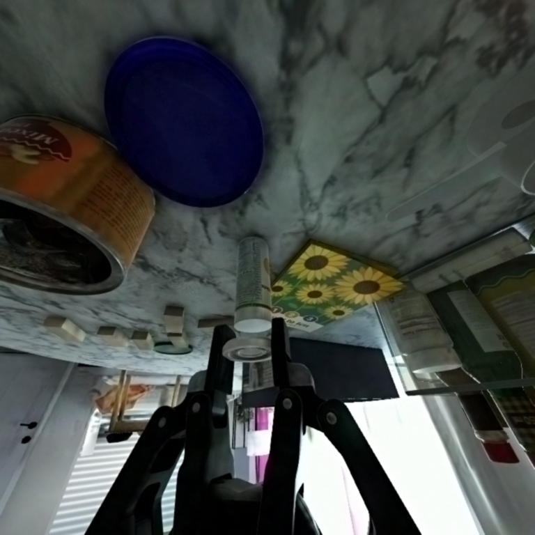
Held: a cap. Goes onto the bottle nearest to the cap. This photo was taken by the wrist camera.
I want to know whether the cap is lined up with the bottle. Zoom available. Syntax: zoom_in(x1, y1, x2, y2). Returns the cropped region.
zoom_in(190, 270, 290, 370)
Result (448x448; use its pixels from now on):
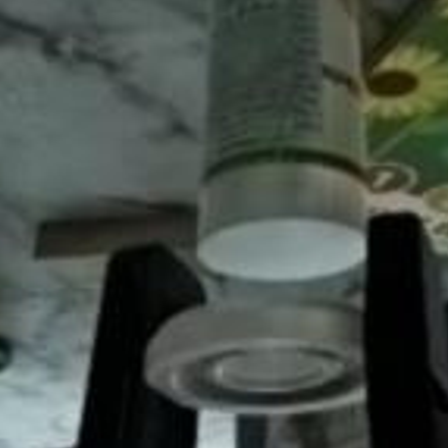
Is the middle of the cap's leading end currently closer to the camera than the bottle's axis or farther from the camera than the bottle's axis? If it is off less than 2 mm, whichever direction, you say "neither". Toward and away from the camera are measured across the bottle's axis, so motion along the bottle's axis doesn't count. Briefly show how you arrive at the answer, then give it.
Leading end at (272, 336), bottle at (284, 252)
Gap along the axis ≈ 18.4 mm
Pushed straight on, it lands at (273, 210)
Its miss has a component of 42.2 px closer to the camera
Scale that way ≈ 2.37 px/mm
Offset = 42.2 / 2.37 = 17.8 mm
Final answer: closer
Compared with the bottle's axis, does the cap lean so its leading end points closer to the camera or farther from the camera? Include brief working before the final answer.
If it were straight, the cap would be seen about 75° from end-on
It's seen about 71° from end-on
Its tail end leans 75 - 71 = 4° closer to the camera, so its leading end points farther from the camera
Final answer: farther
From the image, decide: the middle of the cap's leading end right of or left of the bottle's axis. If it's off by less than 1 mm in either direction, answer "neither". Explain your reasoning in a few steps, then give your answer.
Leading end at (272, 336), bottle at (284, 252)
Gap along the axis ≈ 18.4 mm
Pushed straight on, it lands at (273, 210)
Its miss has a component of 11.6 px left
Scale that way ≈ 6.31 px/mm
Offset = 11.6 / 6.31 = 1.8 mm
Final answer: left
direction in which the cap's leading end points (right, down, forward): [-0.04, -0.77, 0.64]
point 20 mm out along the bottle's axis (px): (284, 380)
